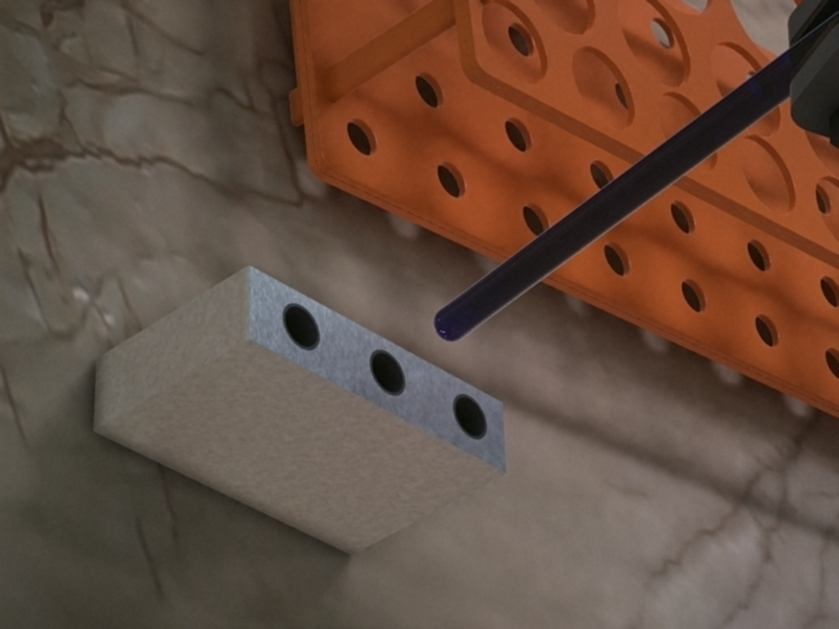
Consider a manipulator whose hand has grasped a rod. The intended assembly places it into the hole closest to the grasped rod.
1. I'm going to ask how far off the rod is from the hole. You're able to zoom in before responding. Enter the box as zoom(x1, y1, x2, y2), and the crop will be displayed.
zoom(310, 200, 600, 490)
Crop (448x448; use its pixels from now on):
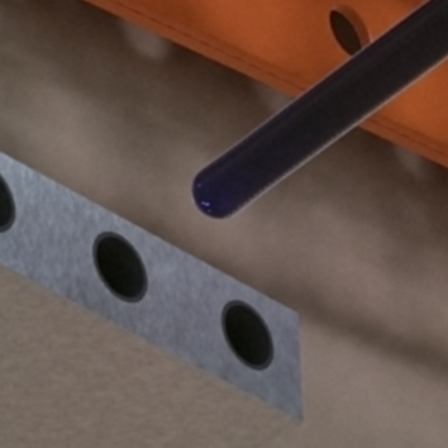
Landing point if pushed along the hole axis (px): (119, 250)
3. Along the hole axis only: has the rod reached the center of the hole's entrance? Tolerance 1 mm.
No
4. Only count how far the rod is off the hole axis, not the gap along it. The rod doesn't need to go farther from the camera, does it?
No, it doesn't.
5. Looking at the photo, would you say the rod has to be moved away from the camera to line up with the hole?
No
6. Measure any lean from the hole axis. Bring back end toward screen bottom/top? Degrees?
Toward screen bottom, 5°
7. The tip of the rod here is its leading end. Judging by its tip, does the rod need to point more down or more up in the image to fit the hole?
up
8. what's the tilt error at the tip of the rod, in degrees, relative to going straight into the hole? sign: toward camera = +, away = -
-6°
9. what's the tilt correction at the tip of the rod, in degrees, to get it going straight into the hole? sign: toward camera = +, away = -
+6°
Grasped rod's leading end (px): (202, 203)
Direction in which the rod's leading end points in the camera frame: [-0.61, 0.46, 0.65]
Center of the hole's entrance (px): (120, 267)
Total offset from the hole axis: 2 mm
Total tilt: 8 degrees
